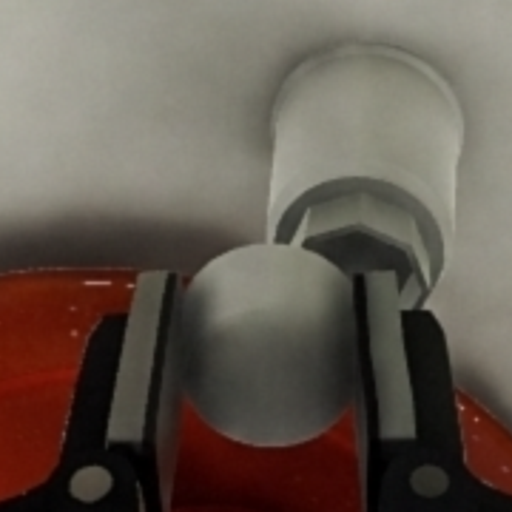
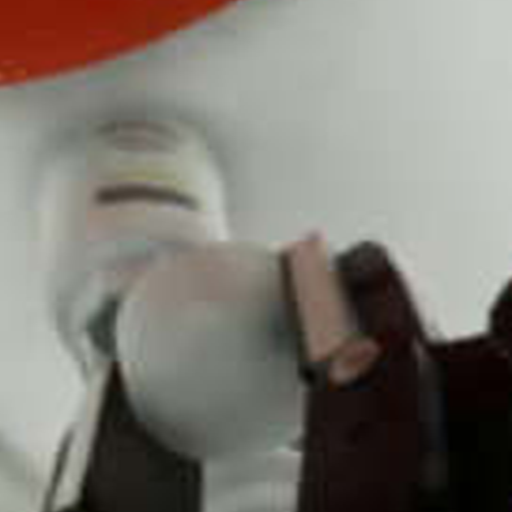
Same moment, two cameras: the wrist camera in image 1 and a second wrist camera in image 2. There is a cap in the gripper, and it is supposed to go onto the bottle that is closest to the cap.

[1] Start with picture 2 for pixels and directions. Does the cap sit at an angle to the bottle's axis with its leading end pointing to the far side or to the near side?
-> Near side
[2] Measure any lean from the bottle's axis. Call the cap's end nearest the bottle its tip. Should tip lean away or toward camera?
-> away
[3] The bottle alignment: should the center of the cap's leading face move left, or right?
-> Left
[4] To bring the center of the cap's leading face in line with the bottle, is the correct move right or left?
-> Left
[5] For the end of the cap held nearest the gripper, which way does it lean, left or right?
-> left
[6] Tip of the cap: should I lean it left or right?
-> Left.
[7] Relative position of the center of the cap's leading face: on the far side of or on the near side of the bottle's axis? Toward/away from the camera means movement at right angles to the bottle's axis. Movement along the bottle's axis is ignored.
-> Near side
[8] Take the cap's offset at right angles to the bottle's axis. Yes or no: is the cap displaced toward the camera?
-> Yes
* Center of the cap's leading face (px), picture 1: [271, 326]
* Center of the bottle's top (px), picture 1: [355, 287]
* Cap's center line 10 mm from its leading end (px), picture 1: [269, 360]
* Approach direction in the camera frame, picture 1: [0.12, -0.39, 0.91]
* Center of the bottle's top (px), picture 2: [149, 349]
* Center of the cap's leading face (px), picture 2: [222, 332]
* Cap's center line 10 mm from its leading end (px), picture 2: [229, 374]
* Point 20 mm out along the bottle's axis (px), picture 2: [159, 422]
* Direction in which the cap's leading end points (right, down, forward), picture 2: [-0.15, -0.38, 0.91]
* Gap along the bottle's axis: 11 mm
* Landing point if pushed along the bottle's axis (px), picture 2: [212, 297]
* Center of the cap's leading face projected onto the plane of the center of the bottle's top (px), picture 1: [278, 290]
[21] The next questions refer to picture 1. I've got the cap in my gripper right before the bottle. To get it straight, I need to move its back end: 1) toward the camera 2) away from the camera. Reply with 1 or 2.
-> 2
